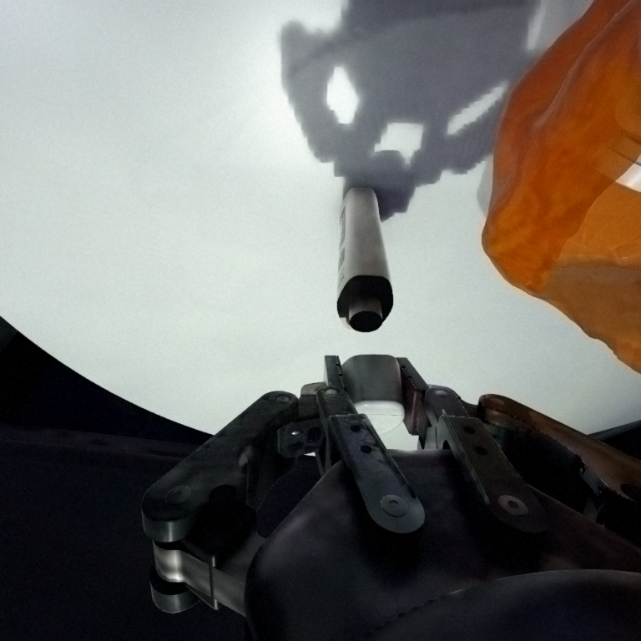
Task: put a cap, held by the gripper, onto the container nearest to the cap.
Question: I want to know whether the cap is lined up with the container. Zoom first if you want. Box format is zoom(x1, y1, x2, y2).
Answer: zoom(290, 270, 490, 470)
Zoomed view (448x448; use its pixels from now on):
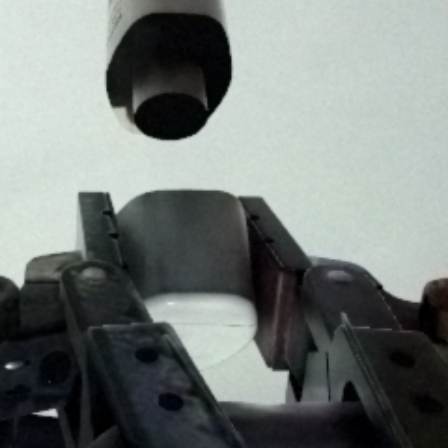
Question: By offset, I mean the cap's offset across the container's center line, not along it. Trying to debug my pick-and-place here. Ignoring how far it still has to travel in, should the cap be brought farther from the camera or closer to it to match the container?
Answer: Closer
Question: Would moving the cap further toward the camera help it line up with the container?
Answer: Yes
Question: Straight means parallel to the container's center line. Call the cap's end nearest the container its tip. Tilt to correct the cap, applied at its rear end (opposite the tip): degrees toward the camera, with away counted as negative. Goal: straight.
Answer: 5.9°
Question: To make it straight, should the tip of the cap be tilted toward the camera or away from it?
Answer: The tip should be tilted 5.9° away from the camera.
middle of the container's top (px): (170, 117)
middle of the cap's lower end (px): (172, 239)
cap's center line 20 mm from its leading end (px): (181, 327)
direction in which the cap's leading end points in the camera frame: [-0.01, -0.82, 0.58]
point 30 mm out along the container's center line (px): (178, 222)
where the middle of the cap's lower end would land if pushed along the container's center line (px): (165, 133)
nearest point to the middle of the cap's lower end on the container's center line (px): (178, 225)
